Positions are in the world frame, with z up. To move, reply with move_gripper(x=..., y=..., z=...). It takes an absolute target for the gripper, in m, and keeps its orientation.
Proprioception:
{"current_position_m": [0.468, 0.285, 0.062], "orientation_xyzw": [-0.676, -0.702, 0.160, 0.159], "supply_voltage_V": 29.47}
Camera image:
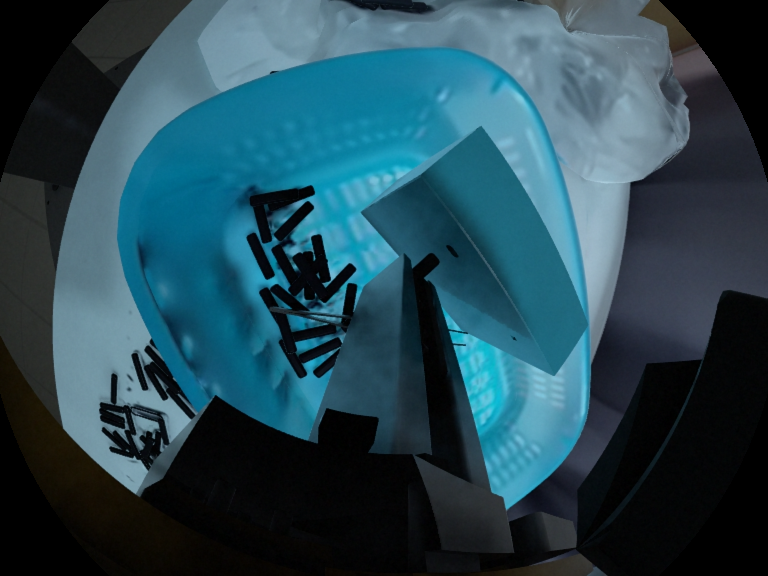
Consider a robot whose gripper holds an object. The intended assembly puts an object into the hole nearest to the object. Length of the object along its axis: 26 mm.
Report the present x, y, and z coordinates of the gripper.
[0.468, 0.285, 0.062]

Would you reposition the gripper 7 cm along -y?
move_gripper(x=0.468, y=0.215, z=0.062)

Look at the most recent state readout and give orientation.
[-0.676, -0.702, 0.160, 0.159]
